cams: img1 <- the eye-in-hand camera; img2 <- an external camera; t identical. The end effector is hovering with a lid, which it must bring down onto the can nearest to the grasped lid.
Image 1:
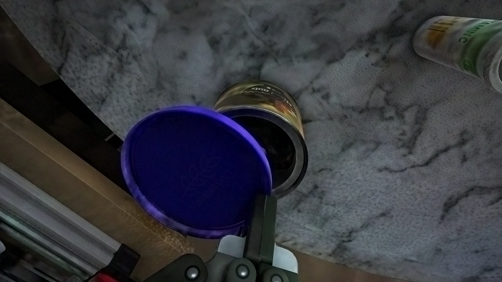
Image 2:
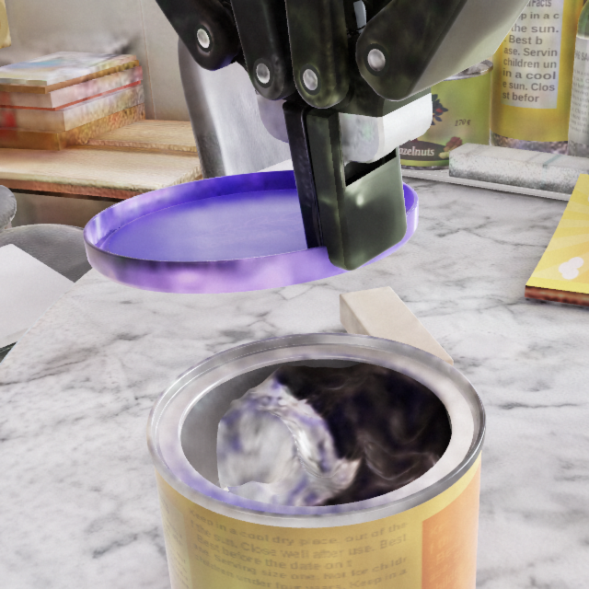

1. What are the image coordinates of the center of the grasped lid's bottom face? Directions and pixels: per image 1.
(199, 175)
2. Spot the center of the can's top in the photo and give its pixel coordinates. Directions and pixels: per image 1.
(248, 161)
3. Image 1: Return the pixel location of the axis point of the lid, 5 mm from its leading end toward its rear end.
(195, 180)
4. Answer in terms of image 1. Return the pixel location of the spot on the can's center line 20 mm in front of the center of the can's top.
(245, 178)
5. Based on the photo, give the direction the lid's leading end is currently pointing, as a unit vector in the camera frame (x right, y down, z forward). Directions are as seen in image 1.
[0.18, -0.45, 0.87]
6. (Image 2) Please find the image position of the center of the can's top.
(314, 408)
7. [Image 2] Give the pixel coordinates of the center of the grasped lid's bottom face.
(254, 238)
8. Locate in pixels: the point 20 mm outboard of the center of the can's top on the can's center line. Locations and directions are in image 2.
(310, 338)
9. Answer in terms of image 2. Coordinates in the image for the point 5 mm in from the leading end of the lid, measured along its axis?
(252, 220)
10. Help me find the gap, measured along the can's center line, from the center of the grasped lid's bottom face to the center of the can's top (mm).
37.6
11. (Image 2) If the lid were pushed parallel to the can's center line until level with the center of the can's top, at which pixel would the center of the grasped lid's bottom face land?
(263, 363)
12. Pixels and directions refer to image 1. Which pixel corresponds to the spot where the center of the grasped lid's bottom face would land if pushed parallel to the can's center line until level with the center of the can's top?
(214, 142)
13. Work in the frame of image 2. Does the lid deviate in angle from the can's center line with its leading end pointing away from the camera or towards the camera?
Towards
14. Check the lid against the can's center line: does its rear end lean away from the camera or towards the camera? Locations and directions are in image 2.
Away
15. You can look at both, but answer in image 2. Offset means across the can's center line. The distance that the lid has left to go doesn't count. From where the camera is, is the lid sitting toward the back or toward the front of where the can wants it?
back
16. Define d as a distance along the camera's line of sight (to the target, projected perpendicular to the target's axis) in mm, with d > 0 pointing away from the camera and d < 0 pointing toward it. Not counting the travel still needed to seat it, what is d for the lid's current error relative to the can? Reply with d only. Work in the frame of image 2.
25.4
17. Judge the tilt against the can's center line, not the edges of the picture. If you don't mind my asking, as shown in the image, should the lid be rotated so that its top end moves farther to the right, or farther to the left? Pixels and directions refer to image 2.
Its top end should move 2° farther to the right.
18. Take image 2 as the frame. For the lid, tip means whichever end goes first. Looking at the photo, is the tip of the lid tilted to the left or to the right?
To the right.
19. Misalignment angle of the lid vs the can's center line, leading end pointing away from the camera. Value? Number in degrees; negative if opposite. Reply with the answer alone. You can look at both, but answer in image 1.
1
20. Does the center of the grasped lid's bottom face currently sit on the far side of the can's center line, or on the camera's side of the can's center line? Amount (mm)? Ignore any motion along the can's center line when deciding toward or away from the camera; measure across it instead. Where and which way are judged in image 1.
6.4 mm to the camera's side
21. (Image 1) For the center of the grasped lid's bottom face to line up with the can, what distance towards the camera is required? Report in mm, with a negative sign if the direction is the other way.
-6.4
